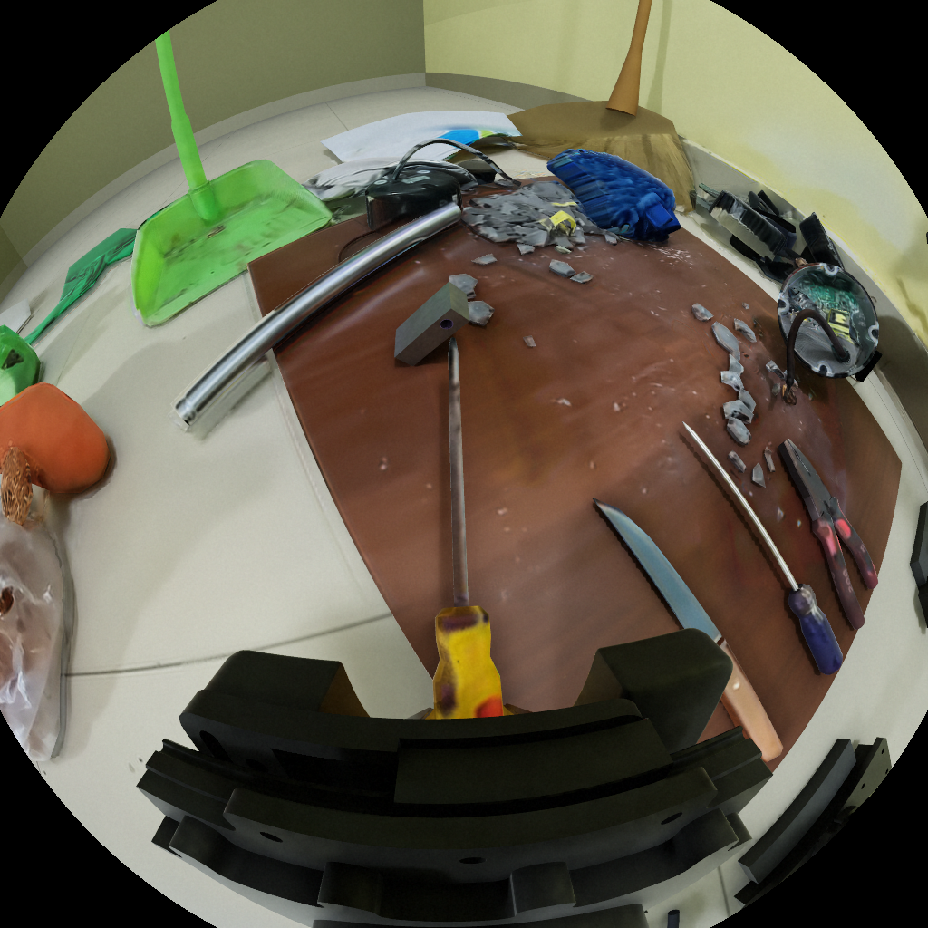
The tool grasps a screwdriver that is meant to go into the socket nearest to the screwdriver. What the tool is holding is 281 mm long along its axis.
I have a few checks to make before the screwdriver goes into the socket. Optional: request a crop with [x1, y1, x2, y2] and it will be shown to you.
[400, 300, 500, 400]
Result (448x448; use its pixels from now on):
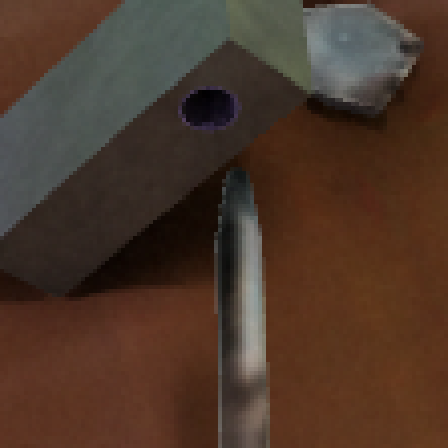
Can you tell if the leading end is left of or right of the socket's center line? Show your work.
Leading end at (237,175), socket at (209,109)
Gap along the axis ≈ 17.5 mm
Pushed straight in, it lands at (230,92)
Its miss has a component of 22.2 px right
Scale that way ≈ 6.99 px/mm
Offset = 22.2 / 6.99 = 3.2 mm
=> Right
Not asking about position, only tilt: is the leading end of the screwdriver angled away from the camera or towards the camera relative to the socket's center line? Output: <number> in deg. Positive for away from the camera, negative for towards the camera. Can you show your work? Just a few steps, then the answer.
If it were straight, the screwdriver would be seen about 44° from end-on
It's seen about 46° from end-on
Its back end leans 46 - 44 = 2° away from the camera, so its leading end points towards the camera
=> -2
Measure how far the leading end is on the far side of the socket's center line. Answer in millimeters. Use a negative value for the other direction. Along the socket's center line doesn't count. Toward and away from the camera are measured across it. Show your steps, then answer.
Leading end at (237,175), socket at (209,109)
Gap along the axis ≈ 17.5 mm
Pushed straight in, it lands at (230,92)
Its miss has a component of 15.2 px towards the camera
Scale that way ≈ 5.14 px/mm
Offset = 15.2 / 5.14 = 3.0 mm
=> -3.0
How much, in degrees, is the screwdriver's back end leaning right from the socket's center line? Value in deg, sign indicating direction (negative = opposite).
-1
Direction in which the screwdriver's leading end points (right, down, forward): [-0.06, -0.91, 0.41]
